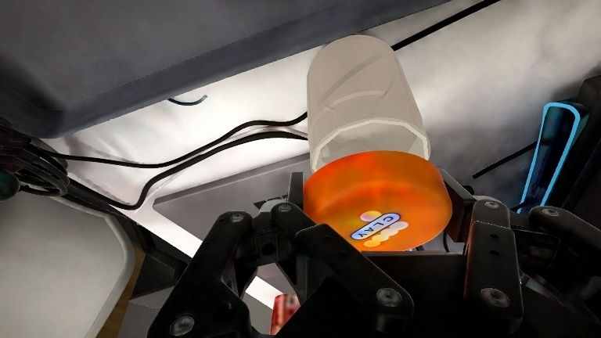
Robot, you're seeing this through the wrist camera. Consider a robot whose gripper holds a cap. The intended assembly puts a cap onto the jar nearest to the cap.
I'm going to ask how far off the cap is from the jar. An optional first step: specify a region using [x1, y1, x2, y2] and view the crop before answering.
[280, 60, 500, 280]
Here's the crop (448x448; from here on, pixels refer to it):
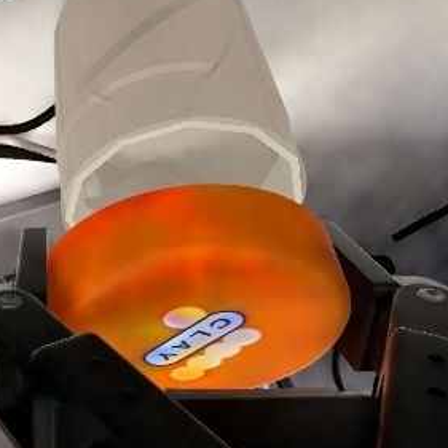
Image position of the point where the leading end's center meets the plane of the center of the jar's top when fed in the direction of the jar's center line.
(169, 211)
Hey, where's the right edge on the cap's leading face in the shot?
(330, 253)
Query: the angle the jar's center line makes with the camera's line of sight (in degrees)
50 degrees
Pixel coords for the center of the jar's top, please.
(181, 209)
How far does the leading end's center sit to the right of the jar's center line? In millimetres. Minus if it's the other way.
-3.4
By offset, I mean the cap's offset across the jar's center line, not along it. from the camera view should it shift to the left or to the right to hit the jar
to the right
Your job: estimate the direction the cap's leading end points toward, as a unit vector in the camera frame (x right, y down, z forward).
[-0.01, -0.78, 0.63]
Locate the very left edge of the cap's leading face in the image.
(46, 299)
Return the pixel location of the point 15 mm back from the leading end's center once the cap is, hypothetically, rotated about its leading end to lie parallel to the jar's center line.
(190, 328)
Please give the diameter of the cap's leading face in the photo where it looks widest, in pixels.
290 px
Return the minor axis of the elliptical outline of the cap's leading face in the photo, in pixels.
157 px
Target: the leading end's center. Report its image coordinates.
(181, 277)
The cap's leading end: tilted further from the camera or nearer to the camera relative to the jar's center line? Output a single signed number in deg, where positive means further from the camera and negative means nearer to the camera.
-1
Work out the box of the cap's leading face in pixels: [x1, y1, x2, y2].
[41, 182, 329, 343]
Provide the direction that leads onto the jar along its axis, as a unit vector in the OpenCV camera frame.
[0.00, -0.77, 0.64]
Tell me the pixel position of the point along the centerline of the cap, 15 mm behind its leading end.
(190, 329)
